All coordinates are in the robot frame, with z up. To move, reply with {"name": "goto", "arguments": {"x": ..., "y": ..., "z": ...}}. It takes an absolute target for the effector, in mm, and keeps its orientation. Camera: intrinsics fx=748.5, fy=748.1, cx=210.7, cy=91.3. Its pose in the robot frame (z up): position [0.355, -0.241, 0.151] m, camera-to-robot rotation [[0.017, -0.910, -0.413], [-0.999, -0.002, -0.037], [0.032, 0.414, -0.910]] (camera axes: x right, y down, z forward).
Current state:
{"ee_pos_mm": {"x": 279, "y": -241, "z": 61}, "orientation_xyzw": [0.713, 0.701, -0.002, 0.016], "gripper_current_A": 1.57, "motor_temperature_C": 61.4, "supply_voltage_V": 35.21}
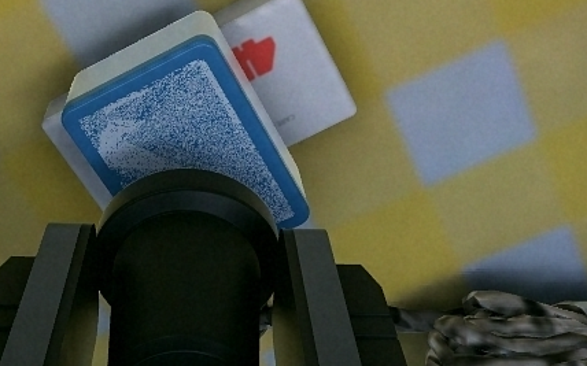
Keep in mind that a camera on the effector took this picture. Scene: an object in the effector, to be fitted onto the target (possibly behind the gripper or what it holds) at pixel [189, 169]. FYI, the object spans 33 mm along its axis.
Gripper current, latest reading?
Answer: 1.57 A
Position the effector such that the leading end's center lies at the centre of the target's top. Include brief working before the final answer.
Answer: Now at {"x": 279, "y": -241, "z": 61}
Move by {"x": 6, "y": -1, "z": -13}
x: 279 + 6 = 285
y: -241 - 1 = -242
z: 61 - 13 = 48
So: {"name": "goto", "arguments": {"x": 285, "y": -242, "z": 48}}
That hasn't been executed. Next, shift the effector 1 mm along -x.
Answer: {"name": "goto", "arguments": {"x": 278, "y": -241, "z": 61}}
